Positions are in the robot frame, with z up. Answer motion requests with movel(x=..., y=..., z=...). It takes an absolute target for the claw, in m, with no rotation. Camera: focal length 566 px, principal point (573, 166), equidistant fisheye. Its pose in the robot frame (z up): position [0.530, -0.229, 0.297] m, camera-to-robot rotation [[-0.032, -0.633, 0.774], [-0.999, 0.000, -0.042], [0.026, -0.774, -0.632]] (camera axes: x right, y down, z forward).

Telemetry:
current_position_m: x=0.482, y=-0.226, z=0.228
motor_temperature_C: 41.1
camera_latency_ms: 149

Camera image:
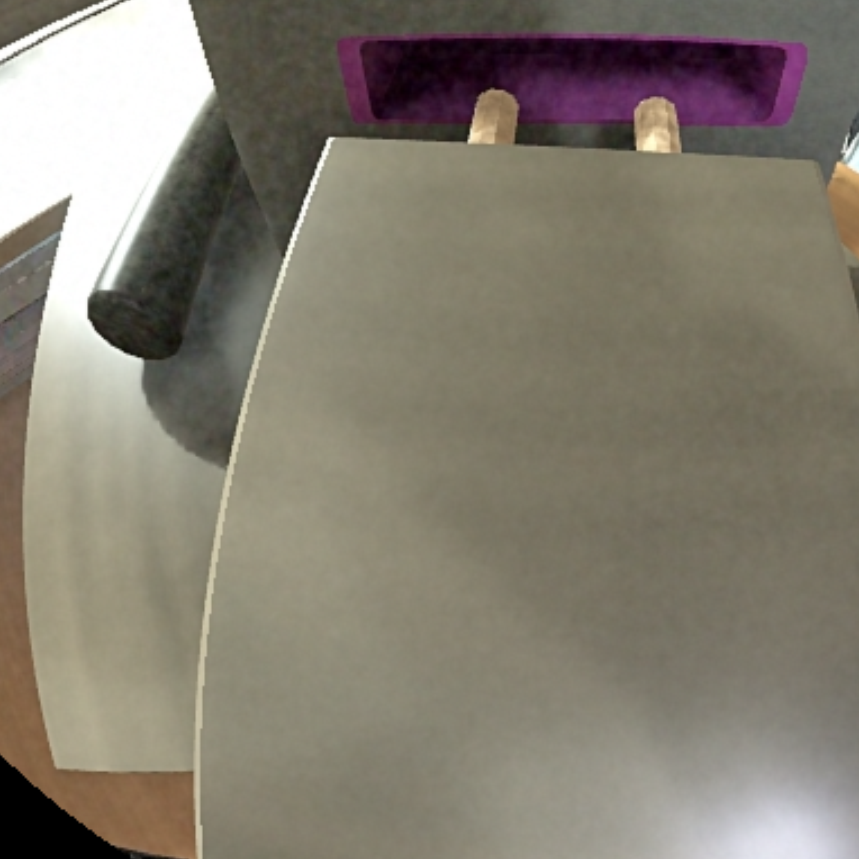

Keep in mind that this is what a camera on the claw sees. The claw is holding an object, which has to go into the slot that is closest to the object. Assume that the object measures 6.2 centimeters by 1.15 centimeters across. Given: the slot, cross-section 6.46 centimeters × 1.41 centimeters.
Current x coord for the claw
0.482 m
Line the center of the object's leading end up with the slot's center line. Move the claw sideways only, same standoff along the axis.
movel(x=0.482, y=-0.226, z=0.228)
